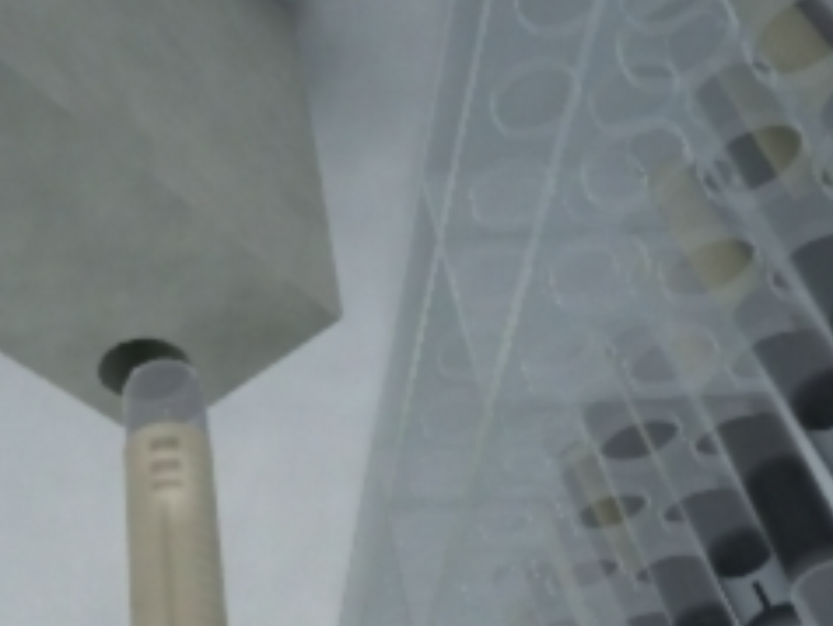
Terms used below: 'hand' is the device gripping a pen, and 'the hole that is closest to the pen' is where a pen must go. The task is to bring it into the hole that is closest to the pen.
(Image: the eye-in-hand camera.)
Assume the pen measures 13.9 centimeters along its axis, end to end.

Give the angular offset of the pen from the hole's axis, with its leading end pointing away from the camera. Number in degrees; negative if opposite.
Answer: 0
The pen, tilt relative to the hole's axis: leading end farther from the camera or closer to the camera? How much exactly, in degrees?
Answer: 0°
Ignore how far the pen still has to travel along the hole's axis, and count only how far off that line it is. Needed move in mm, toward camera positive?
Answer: -8.2 mm
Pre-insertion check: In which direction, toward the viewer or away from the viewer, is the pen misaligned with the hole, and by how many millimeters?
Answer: Toward the viewer, 8.2 mm
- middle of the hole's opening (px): x=144, y=370
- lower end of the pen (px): x=163, y=378
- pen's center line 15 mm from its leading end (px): x=169, y=477
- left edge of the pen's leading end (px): x=125, y=380
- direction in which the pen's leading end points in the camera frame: [-0.07, -0.79, 0.60]
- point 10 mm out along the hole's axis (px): x=147, y=430
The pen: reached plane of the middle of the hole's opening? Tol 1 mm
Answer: no
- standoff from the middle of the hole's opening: 9.0 mm
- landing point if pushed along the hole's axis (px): x=160, y=324
